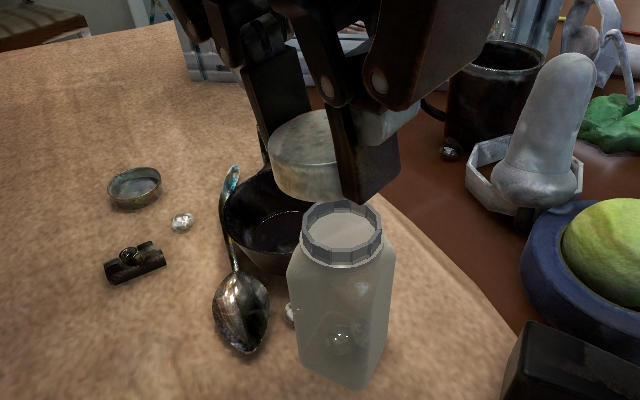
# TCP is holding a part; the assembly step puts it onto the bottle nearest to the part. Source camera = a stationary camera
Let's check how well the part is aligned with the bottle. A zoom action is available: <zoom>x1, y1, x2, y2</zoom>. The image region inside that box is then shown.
<zoom>200, 60, 430, 290</zoom>
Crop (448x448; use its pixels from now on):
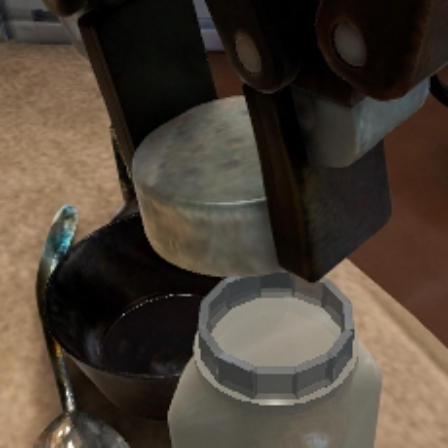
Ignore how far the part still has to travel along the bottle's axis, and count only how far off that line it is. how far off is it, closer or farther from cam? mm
closer, 6.0 mm
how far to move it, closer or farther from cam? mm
farther, 6.0 mm
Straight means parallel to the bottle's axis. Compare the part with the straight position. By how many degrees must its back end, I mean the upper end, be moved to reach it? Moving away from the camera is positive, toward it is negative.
-2.5°
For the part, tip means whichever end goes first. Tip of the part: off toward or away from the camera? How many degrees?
Toward, 2.5°
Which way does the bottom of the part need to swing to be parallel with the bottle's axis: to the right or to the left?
Left
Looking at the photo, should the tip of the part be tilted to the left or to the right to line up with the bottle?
To the left.
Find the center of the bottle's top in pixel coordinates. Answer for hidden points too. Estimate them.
[275, 315]
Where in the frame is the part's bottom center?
[250, 214]
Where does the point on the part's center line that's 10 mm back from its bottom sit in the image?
[244, 170]
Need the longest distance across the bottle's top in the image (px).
157 px
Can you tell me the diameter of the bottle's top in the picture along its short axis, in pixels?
108 px
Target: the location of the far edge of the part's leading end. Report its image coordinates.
[250, 160]
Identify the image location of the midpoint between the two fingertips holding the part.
[257, 205]
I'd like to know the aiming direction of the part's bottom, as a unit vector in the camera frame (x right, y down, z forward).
[0.13, 0.78, 0.61]
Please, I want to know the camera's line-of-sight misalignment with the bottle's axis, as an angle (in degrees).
46.3°
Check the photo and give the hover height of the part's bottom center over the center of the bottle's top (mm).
32.7 mm
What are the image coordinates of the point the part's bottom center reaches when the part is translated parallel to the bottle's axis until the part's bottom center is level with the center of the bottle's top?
[255, 334]
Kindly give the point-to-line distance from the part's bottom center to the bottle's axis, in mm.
7.5 mm
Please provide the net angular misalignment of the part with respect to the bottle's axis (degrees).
5.5°
